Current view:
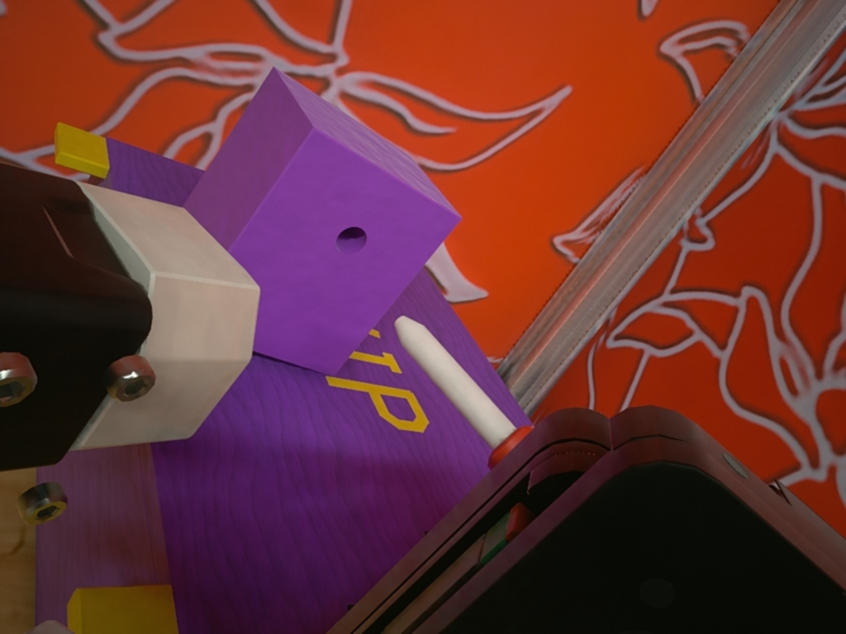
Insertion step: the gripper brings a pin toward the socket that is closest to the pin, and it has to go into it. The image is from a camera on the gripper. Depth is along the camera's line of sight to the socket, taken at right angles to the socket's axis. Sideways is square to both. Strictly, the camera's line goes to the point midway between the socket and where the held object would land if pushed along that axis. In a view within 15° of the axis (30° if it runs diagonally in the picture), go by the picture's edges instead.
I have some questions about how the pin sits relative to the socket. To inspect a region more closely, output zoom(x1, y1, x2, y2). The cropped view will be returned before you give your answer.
zoom(250, 160, 500, 410)
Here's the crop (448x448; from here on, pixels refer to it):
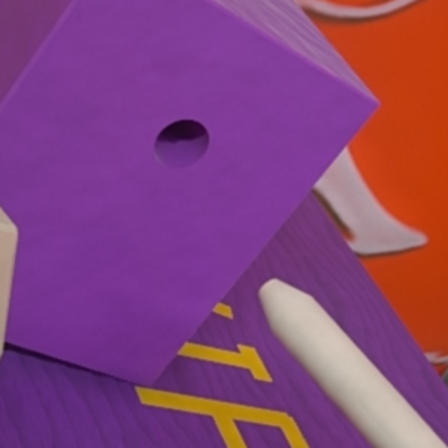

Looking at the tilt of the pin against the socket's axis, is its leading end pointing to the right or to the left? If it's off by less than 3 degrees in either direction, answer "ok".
left

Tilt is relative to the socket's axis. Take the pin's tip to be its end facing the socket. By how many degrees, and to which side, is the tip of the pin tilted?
10° to the left

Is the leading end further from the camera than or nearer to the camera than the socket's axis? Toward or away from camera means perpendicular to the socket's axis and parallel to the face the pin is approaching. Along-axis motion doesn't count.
further

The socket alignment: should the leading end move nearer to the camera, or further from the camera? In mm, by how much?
7 mm nearer

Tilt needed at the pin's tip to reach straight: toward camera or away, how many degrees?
Away, 23°

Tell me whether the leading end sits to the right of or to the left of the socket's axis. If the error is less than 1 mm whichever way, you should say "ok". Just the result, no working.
ok

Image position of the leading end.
(266, 286)

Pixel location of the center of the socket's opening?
(181, 144)

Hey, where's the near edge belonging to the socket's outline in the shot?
(169, 124)

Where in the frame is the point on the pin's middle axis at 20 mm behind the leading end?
(352, 382)

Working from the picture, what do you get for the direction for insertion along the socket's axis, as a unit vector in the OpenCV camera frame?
[-0.39, -0.61, 0.69]

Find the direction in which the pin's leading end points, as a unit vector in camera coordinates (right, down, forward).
[-0.63, -0.70, 0.34]

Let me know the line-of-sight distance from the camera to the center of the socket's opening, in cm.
20.1 cm

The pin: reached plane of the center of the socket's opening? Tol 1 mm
no

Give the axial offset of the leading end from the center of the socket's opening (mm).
31

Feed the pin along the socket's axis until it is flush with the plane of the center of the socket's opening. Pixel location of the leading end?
(200, 174)

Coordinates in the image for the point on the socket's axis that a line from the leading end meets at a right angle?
(247, 256)

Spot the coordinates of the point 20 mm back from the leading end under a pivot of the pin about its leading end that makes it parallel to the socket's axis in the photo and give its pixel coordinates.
(319, 374)
